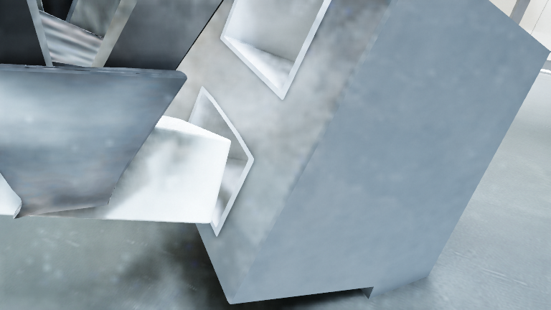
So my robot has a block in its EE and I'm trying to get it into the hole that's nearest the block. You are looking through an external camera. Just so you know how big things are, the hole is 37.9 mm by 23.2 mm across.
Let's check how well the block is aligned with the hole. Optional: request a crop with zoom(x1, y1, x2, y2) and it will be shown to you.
zoom(90, 40, 350, 300)
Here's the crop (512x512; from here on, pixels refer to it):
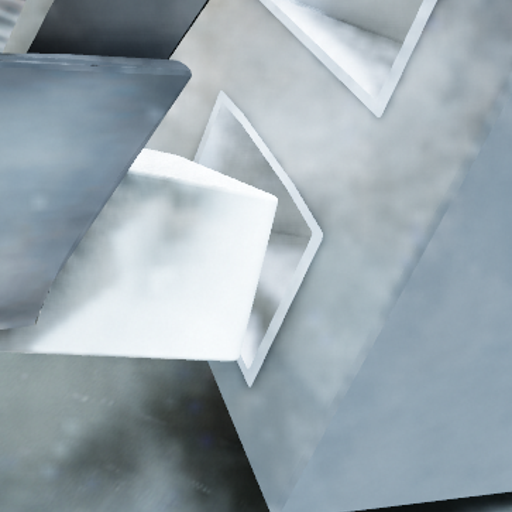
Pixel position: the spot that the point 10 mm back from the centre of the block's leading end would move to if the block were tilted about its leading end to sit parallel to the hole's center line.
(139, 237)
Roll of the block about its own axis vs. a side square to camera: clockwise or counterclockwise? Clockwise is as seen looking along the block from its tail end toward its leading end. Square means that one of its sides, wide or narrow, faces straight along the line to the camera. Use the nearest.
clockwise
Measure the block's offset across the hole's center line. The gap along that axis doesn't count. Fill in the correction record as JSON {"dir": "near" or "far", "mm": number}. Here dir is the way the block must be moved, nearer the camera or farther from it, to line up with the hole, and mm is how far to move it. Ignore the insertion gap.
{"dir": "far", "mm": 1.8}
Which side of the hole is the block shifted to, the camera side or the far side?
The camera side, 1.8 mm.
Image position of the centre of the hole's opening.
(234, 222)
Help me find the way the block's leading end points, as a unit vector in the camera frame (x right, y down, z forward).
[0.79, 0.15, 0.60]
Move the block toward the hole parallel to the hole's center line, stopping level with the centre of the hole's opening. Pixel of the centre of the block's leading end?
(236, 249)
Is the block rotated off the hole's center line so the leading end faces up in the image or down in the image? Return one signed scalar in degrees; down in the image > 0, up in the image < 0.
1
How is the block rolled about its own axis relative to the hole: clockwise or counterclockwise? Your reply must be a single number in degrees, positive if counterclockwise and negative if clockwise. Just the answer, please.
21
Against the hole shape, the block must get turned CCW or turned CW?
CW
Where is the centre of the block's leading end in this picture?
(208, 246)
